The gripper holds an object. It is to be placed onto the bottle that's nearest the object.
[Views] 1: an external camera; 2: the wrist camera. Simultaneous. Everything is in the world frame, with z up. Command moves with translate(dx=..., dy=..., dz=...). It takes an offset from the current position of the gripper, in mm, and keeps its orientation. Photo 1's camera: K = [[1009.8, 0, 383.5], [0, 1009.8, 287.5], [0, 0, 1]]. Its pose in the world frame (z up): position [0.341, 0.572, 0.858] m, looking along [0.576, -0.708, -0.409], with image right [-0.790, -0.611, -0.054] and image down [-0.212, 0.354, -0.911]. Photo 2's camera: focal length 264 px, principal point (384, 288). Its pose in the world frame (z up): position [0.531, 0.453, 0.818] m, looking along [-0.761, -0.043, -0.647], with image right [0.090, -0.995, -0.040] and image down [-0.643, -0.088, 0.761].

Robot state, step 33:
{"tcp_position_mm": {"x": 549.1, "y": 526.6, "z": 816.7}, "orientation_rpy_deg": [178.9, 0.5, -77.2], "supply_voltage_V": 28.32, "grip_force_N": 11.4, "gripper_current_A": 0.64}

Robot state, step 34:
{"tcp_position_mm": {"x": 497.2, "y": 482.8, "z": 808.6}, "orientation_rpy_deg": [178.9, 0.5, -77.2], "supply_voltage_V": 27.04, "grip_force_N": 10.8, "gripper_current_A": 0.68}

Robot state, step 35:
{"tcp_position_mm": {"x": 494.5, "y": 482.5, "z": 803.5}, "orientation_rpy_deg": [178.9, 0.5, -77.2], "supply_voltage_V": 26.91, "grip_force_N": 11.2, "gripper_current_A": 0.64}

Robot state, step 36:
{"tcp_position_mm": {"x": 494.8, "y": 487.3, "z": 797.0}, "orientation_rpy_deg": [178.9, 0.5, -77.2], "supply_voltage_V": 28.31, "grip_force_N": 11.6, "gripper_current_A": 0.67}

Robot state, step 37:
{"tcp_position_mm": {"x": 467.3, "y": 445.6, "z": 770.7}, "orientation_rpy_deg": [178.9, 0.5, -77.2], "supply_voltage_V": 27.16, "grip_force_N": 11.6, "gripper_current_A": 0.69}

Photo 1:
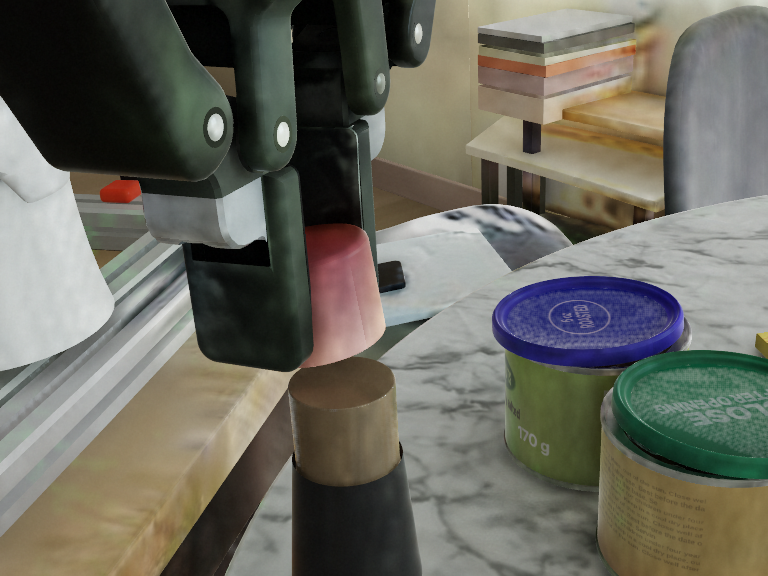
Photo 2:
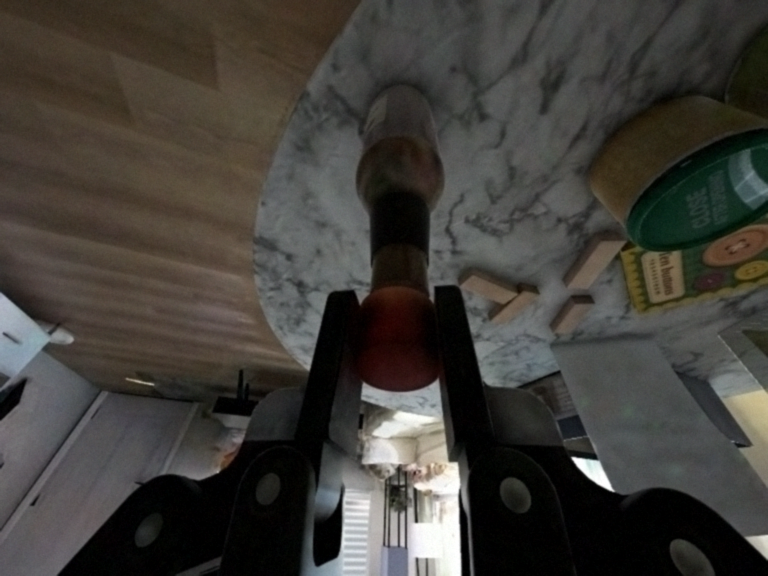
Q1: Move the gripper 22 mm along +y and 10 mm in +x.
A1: translate(dx=10.0, dy=22.0, dz=0.0)
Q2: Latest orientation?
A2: [178.9, 0.5, -77.2]
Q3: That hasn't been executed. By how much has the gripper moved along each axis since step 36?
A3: {"x": -27.5, "y": -41.7, "z": -26.3}
